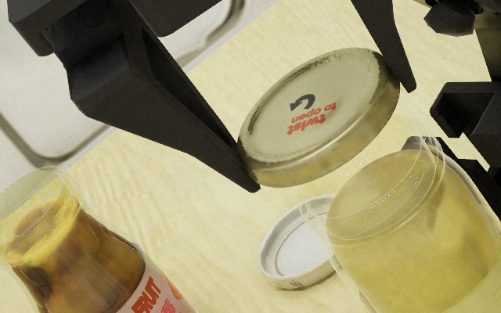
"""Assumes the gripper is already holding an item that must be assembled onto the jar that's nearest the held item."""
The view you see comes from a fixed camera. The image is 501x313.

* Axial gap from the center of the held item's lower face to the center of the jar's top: 32 mm
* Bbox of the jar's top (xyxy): [295, 112, 426, 221]
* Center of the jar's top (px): (360, 165)
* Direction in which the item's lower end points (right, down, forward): [0.53, 0.69, 0.49]
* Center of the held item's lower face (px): (322, 124)

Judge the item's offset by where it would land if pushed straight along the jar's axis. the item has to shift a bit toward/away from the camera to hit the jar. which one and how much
away, 18 mm
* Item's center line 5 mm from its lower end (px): (314, 112)
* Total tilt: 0.4°
